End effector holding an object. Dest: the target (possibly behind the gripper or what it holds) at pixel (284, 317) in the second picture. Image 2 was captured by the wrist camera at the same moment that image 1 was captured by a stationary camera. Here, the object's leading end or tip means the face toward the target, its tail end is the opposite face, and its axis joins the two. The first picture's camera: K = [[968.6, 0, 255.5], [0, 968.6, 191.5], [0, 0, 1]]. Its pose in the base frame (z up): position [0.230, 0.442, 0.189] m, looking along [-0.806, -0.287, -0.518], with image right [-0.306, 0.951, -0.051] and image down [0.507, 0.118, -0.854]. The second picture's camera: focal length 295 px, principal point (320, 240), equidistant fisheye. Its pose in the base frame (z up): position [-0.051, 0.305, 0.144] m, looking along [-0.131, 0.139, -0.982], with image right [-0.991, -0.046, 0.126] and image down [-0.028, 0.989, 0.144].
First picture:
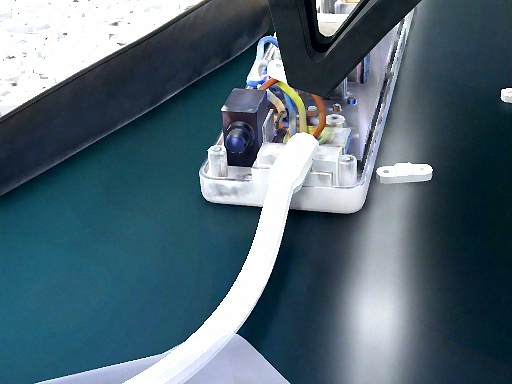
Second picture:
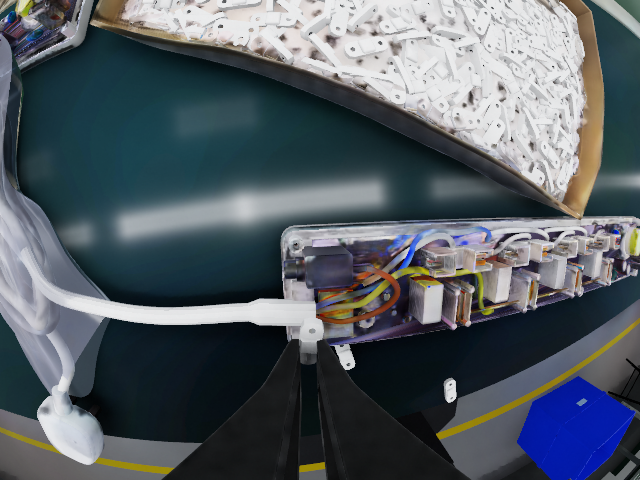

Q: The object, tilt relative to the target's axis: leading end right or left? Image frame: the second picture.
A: right
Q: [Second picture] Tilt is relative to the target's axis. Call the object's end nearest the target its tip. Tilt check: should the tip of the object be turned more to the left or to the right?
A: left
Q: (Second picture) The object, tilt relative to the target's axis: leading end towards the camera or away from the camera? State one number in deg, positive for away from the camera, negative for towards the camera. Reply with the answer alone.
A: -16
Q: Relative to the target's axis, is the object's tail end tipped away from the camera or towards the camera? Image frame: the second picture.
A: away
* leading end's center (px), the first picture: (295, 80)
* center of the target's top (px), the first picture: (292, 150)
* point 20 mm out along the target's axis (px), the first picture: (291, 98)
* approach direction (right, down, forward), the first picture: [0.05, 0.85, 0.52]
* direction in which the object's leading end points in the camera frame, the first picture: [-0.20, 0.75, 0.63]
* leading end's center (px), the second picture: (309, 339)
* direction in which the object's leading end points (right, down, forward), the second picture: [-0.04, -0.42, 0.91]
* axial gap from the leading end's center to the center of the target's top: 22.4 mm
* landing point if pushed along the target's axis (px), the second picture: (304, 315)
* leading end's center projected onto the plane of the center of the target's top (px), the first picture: (297, 138)
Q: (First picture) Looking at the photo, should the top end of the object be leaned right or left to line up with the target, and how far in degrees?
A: Left, 15°
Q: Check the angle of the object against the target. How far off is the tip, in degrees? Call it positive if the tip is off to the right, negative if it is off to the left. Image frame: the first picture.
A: -15°
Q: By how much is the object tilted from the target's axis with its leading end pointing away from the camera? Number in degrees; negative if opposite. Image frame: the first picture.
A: 8
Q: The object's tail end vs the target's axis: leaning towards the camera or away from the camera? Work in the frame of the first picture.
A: towards
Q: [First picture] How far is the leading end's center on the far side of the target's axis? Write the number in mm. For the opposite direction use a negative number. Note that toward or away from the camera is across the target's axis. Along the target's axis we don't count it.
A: 8.7
